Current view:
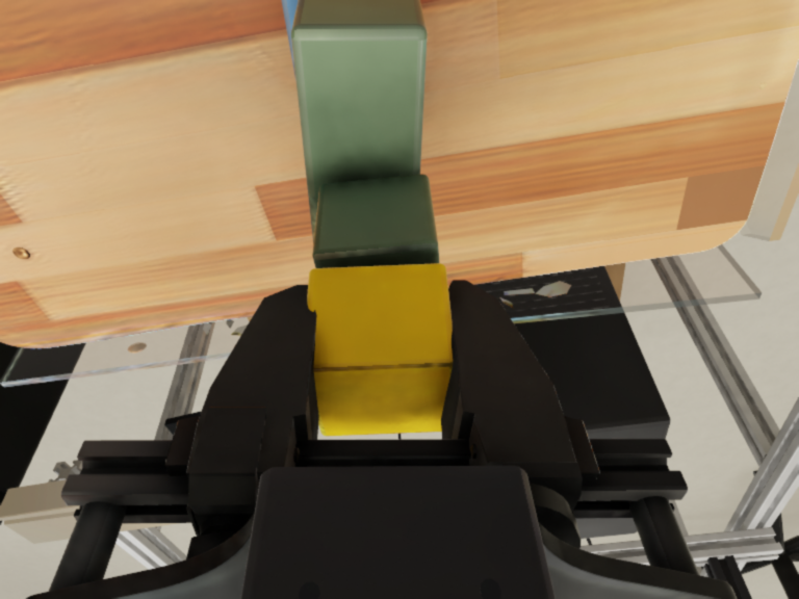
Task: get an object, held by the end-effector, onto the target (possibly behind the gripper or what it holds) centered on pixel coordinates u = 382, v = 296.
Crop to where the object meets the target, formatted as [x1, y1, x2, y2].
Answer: [210, 160, 510, 460]
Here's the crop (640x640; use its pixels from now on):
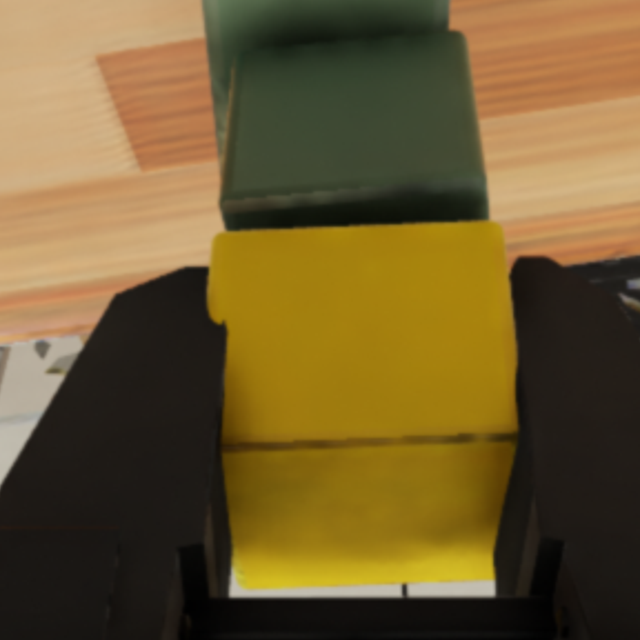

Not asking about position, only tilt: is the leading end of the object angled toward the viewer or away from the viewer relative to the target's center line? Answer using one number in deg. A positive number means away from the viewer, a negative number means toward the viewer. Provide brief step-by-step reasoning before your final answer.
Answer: If it were straight, the object would be seen about 45° from end-on
It's seen about 52° from end-on
Its tail end leans 52 - 45 = 7° away from the viewer, so its leading end points toward the viewer
So: -7

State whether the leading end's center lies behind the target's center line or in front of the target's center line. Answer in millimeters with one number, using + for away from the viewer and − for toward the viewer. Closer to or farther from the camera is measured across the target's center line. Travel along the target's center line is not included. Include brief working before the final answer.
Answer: Leading end at [365, 310], target at [367, 291]
Gap along the axis ≈ 3.0 mm
Pushed straight on, it lands at [364, 291]
Its miss has a component of 0.1 px away from the viewer
Scale that way ≈ 6.35 px/mm
Offset = 0.1 / 6.35 = 0.0 mm
So: 0.0

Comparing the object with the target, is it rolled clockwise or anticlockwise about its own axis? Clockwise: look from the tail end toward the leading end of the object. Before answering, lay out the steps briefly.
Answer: Across its leading end, its midline runs from [230, 316] to [500, 305]
Matched to the target, that would run from [231, 321] to [500, 299]
So it's rolled about 4° clockwise
So: Clockwise

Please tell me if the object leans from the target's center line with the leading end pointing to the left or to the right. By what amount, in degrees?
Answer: 0°

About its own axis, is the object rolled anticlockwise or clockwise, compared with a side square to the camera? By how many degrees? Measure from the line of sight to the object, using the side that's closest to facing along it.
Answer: Anticlockwise, 3°

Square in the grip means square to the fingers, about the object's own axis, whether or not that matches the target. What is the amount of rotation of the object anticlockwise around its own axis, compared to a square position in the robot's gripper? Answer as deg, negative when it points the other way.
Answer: 5
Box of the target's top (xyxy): [214, 175, 500, 390]
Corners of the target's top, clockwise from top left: [214, 202], [487, 175], [500, 368], [265, 390]
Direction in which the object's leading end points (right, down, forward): [-0.03, -0.78, 0.63]
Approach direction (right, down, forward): [-0.03, -0.70, 0.71]
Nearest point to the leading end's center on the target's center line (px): [367, 310]
